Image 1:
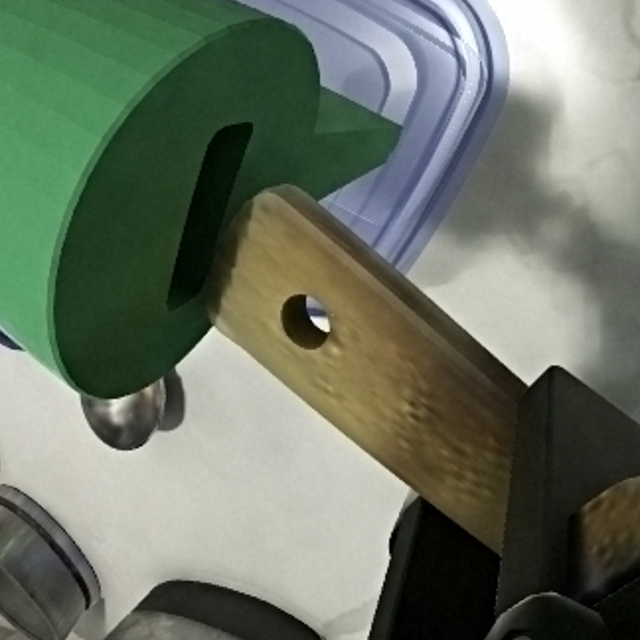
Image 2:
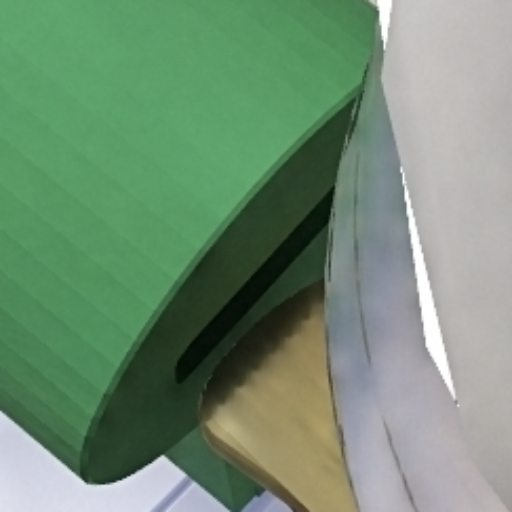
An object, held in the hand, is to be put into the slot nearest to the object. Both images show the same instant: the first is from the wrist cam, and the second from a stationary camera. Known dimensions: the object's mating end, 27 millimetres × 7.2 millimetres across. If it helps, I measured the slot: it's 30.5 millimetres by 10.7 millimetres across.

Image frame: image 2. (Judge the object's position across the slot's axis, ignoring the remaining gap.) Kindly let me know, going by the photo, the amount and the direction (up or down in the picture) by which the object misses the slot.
Down, 4.7 mm
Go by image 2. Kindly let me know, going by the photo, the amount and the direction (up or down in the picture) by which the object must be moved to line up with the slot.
Up, 4.7 mm
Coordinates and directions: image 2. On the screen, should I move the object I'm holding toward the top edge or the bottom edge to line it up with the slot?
top
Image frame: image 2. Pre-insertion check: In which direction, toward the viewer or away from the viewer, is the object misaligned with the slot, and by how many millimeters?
Away from the viewer, 3.9 mm
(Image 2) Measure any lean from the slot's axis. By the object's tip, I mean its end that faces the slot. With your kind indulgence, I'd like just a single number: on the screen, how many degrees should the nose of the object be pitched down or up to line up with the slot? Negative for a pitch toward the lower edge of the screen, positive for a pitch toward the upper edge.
-5.4°
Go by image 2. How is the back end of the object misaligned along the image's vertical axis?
Tilted down
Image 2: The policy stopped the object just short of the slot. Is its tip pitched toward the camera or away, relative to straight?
Its tip is pitched away from the camera.
